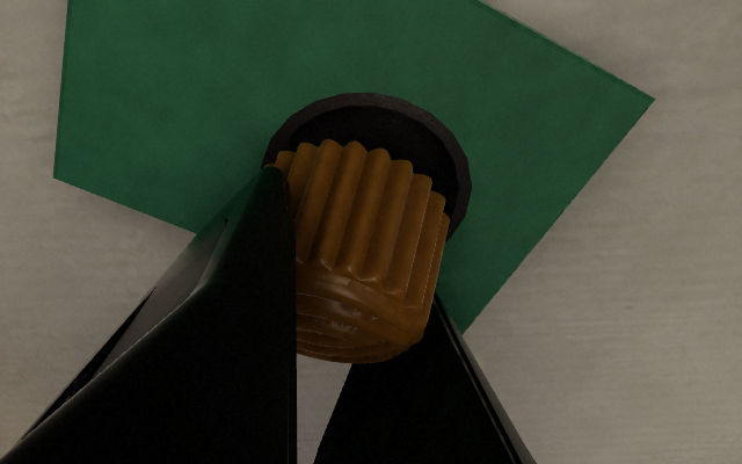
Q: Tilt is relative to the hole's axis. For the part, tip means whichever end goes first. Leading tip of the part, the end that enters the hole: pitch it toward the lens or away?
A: Away
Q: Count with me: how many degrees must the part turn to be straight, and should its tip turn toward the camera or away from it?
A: 18 degrees, away from the camera.
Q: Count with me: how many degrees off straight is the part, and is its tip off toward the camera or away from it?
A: 18 degrees, toward the camera.
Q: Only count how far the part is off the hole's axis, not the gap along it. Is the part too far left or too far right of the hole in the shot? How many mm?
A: Left, 1.5 mm
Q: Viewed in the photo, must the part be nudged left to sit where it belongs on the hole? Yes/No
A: No
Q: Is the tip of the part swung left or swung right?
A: It's swung right.
